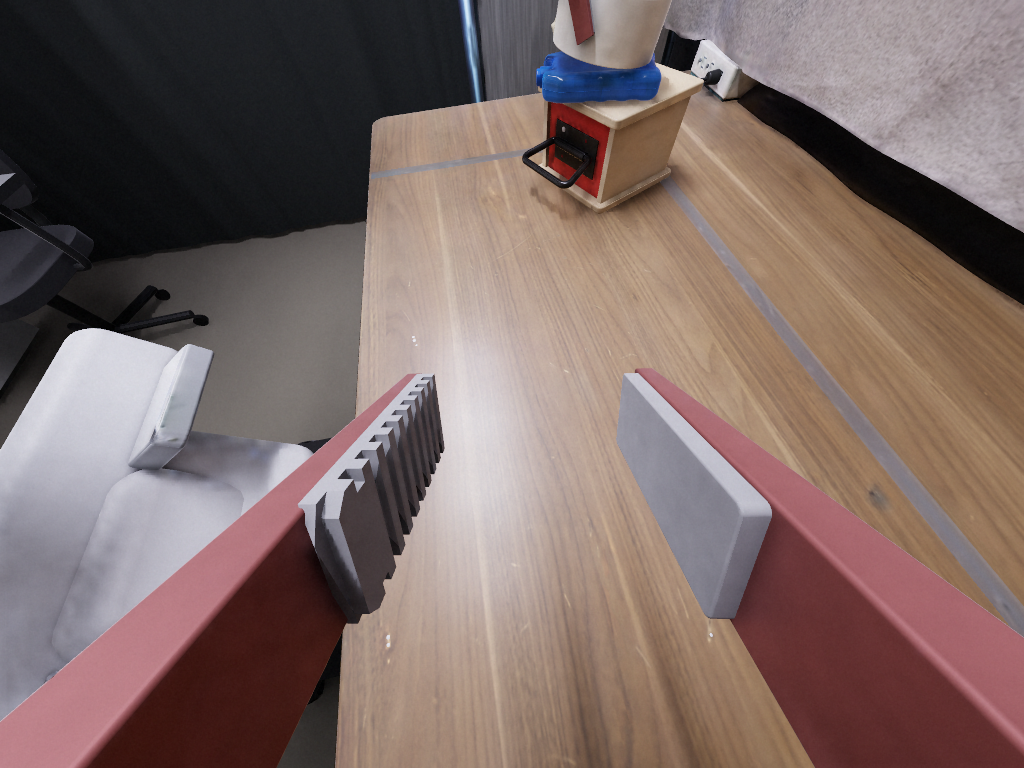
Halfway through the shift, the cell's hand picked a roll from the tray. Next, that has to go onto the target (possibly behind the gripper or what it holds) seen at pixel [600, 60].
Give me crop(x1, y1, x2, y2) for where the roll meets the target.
crop(520, 0, 750, 230)
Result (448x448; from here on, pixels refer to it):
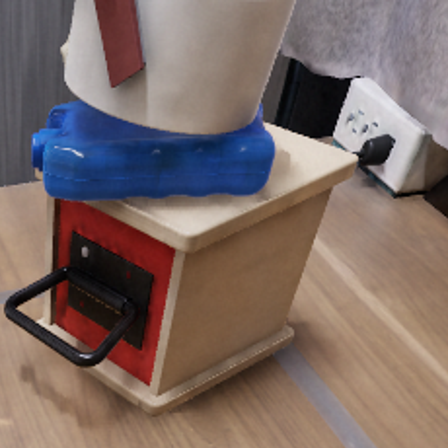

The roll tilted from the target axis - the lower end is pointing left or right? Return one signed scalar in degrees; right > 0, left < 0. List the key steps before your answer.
Lower end at (158, 92)
30 mm back along its center line: (177, 15)
If it were straight, that would be at (168, 15)
The difference has a component of 8.3 px right
At about 1.84 px/mm, that's 8.3 / 1.84 = 4.5 mm
Its upper end leans asin(4.5 / 30) = 9° that way, so its lower end points left
So: -9

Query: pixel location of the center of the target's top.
(156, 117)

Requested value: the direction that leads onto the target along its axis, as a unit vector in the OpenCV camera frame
[0.06, 0.47, 0.88]

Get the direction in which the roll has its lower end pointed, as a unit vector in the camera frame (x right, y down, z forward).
[-0.10, 0.46, 0.88]

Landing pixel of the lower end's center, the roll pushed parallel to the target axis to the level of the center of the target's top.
(155, 114)
